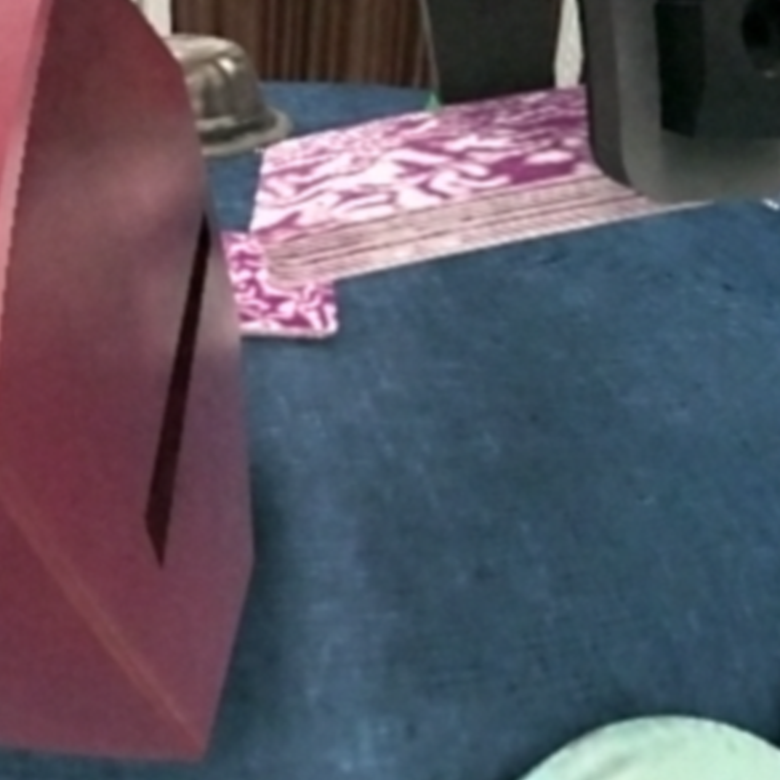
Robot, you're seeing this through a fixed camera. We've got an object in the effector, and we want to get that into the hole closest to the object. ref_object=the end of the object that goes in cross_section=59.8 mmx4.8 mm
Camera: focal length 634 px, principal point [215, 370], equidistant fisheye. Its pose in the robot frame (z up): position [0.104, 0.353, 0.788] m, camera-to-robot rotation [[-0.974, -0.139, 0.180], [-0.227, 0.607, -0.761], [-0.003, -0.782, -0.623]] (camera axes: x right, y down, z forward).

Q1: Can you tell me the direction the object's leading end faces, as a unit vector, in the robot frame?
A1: [0.94, 0.17, -0.29]
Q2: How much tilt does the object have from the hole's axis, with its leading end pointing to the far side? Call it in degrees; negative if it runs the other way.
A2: 1
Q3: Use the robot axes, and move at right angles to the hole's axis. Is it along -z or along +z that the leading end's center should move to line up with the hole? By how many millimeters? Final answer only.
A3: -z, 9 mm
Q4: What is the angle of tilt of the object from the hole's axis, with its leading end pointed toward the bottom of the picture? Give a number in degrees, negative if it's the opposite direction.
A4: 5
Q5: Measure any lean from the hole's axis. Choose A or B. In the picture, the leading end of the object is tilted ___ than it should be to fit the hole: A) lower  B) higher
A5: A
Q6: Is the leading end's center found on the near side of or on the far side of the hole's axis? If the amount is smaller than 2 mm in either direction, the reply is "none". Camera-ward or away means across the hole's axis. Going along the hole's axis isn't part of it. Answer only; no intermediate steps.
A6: far side
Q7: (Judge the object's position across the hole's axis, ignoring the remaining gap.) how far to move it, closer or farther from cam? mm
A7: closer, 12 mm
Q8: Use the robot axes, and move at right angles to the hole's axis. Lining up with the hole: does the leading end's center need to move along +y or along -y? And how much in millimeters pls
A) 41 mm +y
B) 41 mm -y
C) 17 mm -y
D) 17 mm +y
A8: D
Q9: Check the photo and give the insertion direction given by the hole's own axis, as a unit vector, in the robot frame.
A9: [0.97, 0.16, -0.20]
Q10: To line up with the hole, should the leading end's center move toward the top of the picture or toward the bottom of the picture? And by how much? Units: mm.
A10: down, 16 mm
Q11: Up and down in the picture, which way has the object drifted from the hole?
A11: Up
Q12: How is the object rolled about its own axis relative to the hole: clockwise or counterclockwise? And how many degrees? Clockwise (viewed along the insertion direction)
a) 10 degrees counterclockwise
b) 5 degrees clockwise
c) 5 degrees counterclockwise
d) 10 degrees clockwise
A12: d
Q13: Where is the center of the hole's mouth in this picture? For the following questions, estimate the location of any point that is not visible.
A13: [188, 335]
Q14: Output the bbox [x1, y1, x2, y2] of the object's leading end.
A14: [245, 146, 268, 289]
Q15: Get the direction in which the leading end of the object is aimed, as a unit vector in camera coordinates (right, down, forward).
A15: [-0.95, 0.20, 0.22]
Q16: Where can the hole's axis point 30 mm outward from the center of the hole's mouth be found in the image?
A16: [442, 303]
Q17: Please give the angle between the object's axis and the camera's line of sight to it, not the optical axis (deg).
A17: 85 degrees
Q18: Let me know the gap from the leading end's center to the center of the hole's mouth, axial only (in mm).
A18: 10 mm
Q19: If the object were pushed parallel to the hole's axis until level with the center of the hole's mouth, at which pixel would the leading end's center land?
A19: [187, 207]
